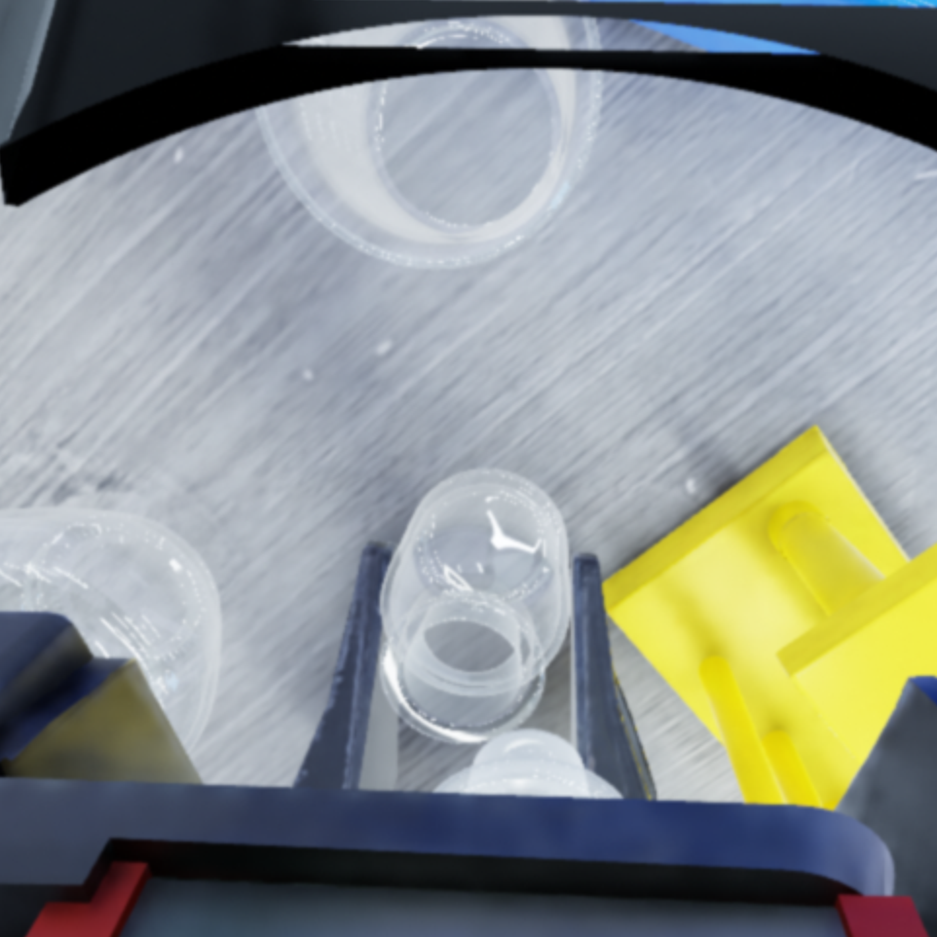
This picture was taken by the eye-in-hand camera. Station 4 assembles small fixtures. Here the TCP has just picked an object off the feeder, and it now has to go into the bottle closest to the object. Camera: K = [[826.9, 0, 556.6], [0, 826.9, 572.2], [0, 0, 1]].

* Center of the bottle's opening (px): (461, 675)
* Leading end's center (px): (528, 776)
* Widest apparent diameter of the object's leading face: 115 px
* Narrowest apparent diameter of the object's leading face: 92 px
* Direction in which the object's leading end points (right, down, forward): [-0.01, -0.41, 0.91]
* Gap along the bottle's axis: 16 mm
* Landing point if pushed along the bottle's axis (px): (530, 730)
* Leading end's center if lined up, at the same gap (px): (453, 717)

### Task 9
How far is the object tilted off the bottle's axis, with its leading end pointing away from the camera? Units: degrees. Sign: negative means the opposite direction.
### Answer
-3

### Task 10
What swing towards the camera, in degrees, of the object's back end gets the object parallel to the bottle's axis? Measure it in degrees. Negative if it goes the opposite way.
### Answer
+3

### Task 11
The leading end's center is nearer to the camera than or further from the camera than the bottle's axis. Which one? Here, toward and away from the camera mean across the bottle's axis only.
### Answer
Further
